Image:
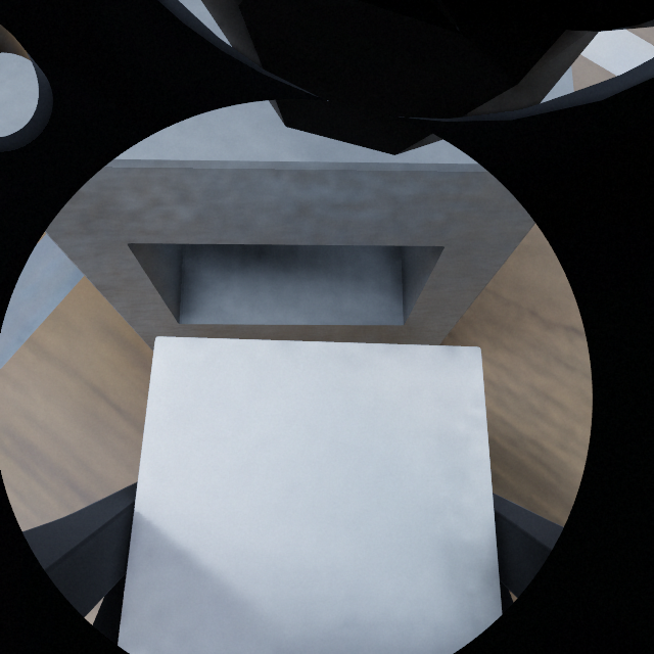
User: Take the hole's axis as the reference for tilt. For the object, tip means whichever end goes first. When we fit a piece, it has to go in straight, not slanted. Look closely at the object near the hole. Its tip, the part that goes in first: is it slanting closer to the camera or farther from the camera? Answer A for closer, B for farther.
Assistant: B
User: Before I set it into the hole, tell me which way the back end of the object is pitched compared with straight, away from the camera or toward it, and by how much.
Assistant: Toward the camera by 9°
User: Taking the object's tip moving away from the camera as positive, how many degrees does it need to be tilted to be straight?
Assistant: -9°
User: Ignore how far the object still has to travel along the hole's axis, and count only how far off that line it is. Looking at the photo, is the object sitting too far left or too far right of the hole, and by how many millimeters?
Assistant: Too far right, 5.2 mm
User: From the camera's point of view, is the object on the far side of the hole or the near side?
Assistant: The near side
